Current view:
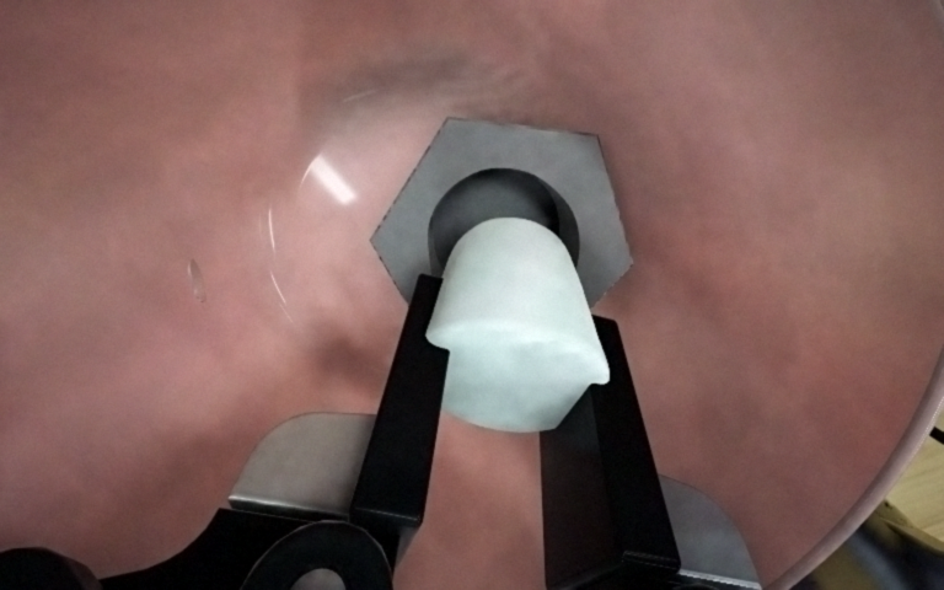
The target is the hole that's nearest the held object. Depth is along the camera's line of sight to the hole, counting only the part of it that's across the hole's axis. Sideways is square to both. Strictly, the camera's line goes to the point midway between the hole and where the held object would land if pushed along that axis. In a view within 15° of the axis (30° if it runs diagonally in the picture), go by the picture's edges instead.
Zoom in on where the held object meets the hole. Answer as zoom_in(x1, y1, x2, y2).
zoom_in(320, 40, 730, 450)
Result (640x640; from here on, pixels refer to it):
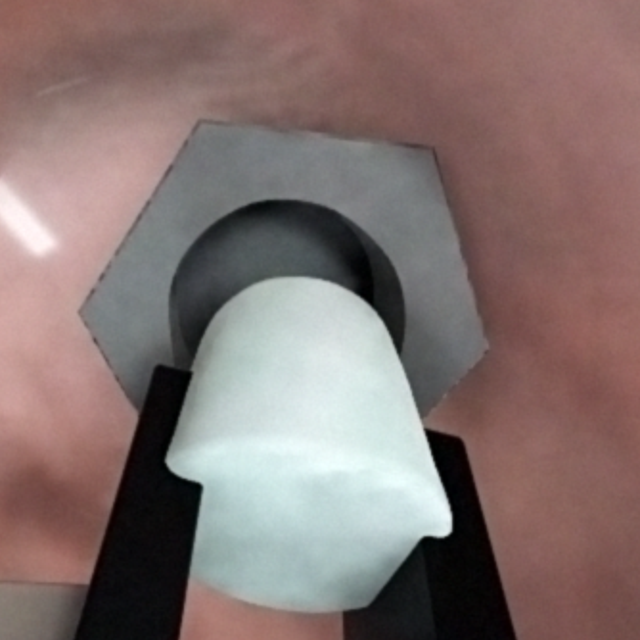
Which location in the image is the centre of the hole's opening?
[289, 332]
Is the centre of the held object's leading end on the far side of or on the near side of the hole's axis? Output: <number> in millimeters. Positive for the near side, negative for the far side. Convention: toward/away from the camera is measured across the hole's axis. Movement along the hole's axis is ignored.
-2.8
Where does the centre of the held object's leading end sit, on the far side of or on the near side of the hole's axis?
far side
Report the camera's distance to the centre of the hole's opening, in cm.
8.2 cm
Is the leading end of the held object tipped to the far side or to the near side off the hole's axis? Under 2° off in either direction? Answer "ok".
near side
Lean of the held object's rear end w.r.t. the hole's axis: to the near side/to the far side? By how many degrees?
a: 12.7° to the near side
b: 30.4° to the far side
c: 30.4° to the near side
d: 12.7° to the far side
d
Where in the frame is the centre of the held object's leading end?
[296, 365]
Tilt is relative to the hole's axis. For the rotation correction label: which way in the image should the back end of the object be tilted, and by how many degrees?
Right, 13.0°
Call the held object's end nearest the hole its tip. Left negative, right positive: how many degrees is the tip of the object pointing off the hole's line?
13.0°
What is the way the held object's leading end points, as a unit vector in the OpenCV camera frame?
[0.08, -0.65, 0.76]
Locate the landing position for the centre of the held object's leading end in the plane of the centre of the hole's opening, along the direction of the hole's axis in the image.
[291, 351]
